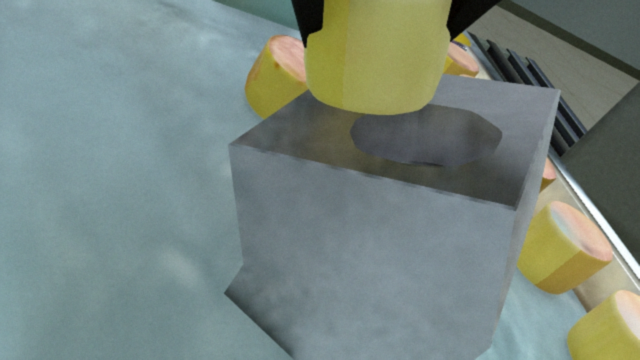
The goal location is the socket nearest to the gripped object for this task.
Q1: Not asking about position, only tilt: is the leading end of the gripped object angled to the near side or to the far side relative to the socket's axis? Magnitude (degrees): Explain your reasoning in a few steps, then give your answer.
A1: Leading end at [368, 98]
20 mm back along its center line: [377, 27]
If it were straight, that would be at [370, 28]
The difference has a component of 1.7 px to the far side
At about 1.0 px/mm, that's 1.7 / 1.0 = 1.7 mm
Its tail end leans asin(1.7 / 20) = 5° that way, so its leading end points to the near side
=> near side, 5 deg

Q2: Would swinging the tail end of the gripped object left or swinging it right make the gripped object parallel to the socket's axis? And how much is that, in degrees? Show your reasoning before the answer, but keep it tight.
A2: Leading end at [368, 98]
20 mm back along its center line: [377, 27]
If it were straight, that would be at [370, 28]
The difference has a component of 6.8 px right
At about 3.72 px/mm, that's 6.8 / 3.72 = 1.8 mm
Its tail end leans asin(1.8 / 20) = 5° that way, so its leading end points left
=> left, 5 deg

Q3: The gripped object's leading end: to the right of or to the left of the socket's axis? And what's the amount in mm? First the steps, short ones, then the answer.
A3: Leading end at [368, 98], socket at [424, 131]
Gap along the axis ≈ 4.2 mm
Pushed straight in, it lands at [368, 111]
Its miss has a component of 56.7 px left
Scale that way ≈ 3.61 px/mm
Offset = 56.7 / 3.61 = 15.7 mm
=> left, 15.7 mm

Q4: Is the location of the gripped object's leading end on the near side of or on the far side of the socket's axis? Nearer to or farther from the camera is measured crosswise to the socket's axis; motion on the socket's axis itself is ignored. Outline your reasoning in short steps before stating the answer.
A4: Leading end at [368, 98], socket at [424, 131]
Gap along the axis ≈ 4.2 mm
Pushed straight in, it lands at [368, 111]
Its miss has a component of 18.2 px to the far side
Scale that way ≈ 1.48 px/mm
Offset = 18.2 / 1.48 = 12.3 mm
=> far side

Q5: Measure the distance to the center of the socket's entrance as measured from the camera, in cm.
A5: 14.6 cm

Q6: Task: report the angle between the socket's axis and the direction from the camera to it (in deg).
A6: 65 deg

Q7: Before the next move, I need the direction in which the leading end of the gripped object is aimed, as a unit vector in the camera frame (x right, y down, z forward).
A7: [-0.07, 0.89, 0.44]
